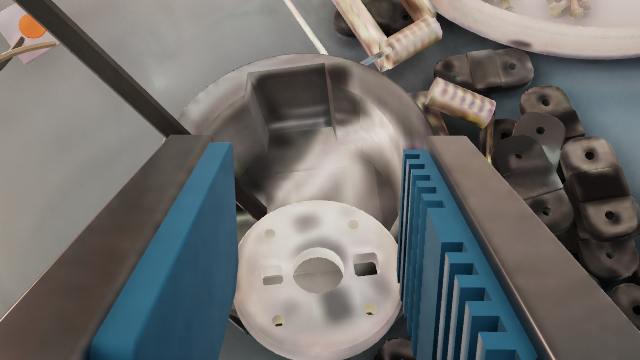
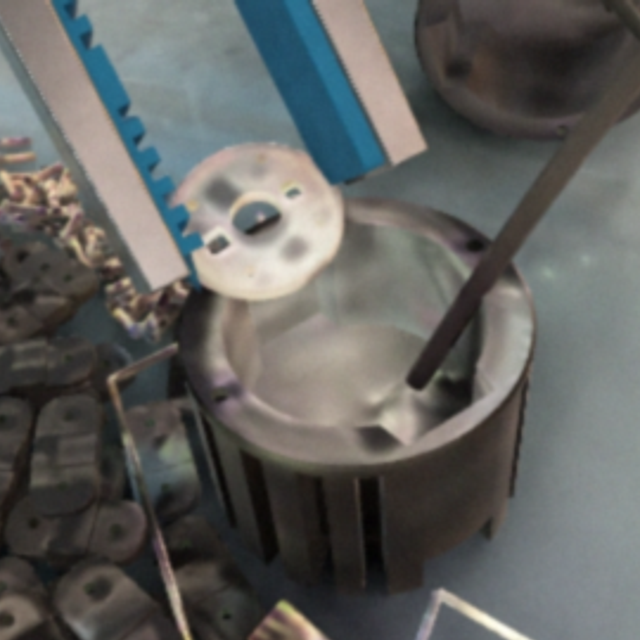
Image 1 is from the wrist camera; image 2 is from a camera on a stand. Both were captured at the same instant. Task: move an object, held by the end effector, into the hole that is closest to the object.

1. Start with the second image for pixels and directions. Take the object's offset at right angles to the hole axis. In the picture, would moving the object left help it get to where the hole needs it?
No
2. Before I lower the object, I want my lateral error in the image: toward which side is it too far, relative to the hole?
The left.
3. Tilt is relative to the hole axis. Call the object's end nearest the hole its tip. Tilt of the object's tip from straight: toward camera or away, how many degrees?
Away, 15.0°
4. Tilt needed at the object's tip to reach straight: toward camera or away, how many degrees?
Toward, 15.0°
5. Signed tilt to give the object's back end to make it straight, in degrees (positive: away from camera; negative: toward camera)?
+15.0°
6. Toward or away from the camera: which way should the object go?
Toward the camera
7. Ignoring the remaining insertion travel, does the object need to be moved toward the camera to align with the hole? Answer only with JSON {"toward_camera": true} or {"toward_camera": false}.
{"toward_camera": true}
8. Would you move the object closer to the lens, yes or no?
Yes
